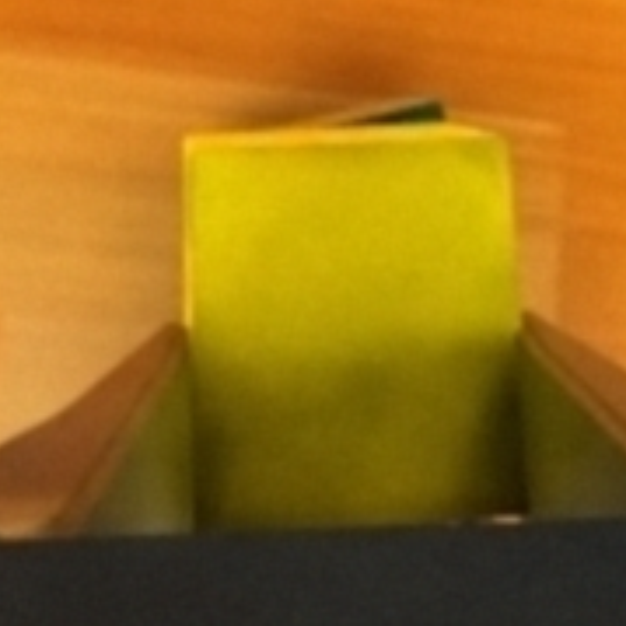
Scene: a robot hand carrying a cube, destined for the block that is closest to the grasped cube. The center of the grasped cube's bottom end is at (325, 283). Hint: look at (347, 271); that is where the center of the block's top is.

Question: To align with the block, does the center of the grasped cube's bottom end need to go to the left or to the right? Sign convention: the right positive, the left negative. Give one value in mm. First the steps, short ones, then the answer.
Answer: Leading end at (325, 283), block at (347, 271)
Gap along the axis ≈ 5.8 mm
Pushed straight on, it lands at (320, 276)
Its miss has a component of 27.0 px to the left
Scale that way ≈ 9.11 px/mm
Offset = 27.0 / 9.11 = 3.0 mm
Answer: +3.0

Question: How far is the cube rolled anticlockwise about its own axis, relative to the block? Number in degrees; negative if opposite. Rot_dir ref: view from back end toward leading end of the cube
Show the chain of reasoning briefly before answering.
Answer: Across its leading end, its midline runs from (185, 291) to (463, 275)
Matched to the block, that would run from (188, 316) to (459, 250)
So it's rolled about 9° clockwise
Answer: -9

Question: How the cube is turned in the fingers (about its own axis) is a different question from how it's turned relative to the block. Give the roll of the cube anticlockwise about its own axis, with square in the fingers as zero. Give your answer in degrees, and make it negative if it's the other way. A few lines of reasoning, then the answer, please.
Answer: Across its leading end, its midline runs from (185, 291) to (463, 275)
Square in the fingers, that would run from (185, 290) to (463, 276)
So it's rolled about 0°
Answer: 0

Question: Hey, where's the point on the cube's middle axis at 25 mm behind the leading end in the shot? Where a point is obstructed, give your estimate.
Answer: (353, 322)

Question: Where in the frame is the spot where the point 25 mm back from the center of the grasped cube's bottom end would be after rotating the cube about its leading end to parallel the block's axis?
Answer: (350, 319)

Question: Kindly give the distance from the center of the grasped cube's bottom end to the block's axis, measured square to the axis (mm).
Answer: 3.0 mm
